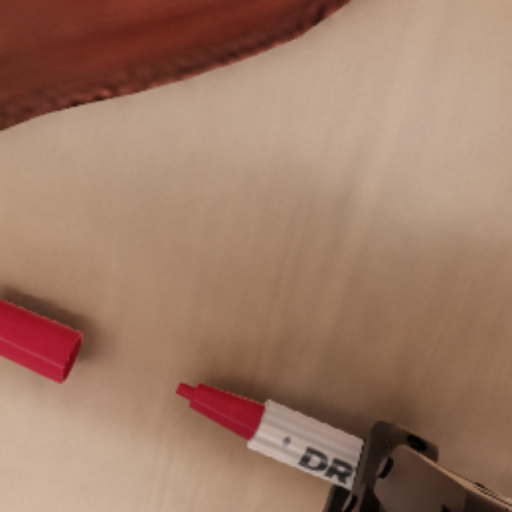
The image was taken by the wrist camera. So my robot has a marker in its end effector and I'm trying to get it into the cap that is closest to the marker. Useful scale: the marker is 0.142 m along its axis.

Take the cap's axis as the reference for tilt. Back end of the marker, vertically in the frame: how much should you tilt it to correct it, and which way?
2.9°, up
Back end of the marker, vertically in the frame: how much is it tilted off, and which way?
2.9°, down
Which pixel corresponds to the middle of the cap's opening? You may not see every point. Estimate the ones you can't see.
(72, 358)
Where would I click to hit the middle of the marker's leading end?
(177, 387)
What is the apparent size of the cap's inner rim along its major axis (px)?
48 px
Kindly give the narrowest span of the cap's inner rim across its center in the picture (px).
7 px
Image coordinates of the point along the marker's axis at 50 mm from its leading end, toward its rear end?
(331, 454)
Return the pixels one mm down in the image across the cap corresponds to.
3.4
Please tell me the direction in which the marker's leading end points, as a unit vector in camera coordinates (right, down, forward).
[-0.91, -0.41, 0.02]
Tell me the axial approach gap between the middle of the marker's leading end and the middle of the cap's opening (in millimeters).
32.1 mm
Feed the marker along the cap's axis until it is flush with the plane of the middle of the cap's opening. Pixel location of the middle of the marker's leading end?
(77, 345)
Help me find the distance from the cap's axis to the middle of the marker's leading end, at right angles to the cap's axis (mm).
4.2 mm
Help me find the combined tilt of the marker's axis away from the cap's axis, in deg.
4.6 deg
